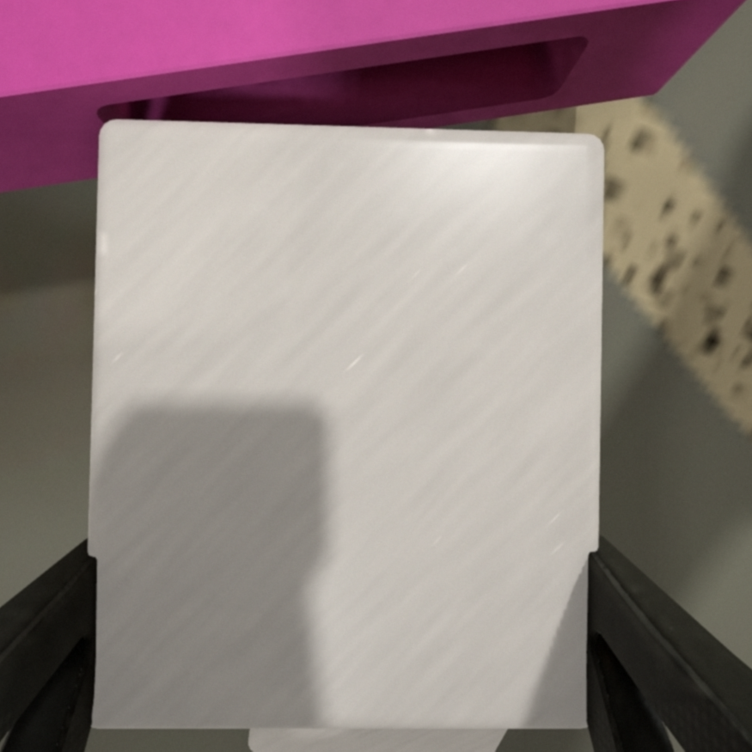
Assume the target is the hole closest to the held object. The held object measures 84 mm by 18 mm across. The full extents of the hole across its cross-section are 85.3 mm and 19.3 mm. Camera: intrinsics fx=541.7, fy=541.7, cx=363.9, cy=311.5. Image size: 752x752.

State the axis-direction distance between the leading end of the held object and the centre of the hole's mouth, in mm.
8.5 mm

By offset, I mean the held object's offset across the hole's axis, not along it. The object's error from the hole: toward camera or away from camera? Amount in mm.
Toward camera, 1.7 mm.

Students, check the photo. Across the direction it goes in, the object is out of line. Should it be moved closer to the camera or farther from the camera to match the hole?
Farther

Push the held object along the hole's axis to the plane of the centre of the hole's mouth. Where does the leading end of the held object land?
[347, 96]

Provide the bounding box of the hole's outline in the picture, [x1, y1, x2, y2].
[89, 33, 594, 159]

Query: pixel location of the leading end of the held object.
[354, 139]

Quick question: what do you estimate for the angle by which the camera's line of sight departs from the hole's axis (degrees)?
60 deg

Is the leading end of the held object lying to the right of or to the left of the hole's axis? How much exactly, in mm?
right, 0.2 mm

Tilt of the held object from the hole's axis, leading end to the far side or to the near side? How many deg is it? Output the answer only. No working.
near side, 8 deg

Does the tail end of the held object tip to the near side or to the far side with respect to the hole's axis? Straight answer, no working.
far side

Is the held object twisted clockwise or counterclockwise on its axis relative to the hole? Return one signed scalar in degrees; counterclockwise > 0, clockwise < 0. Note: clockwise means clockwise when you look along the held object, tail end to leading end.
-1

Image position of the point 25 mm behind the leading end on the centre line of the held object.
[351, 279]

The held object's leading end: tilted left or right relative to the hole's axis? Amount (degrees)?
right, 11 deg

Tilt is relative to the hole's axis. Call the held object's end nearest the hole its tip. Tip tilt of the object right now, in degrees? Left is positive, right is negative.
-11°

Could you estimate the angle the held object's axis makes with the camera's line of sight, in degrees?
72 deg

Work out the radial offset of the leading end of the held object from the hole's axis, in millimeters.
1.7 mm
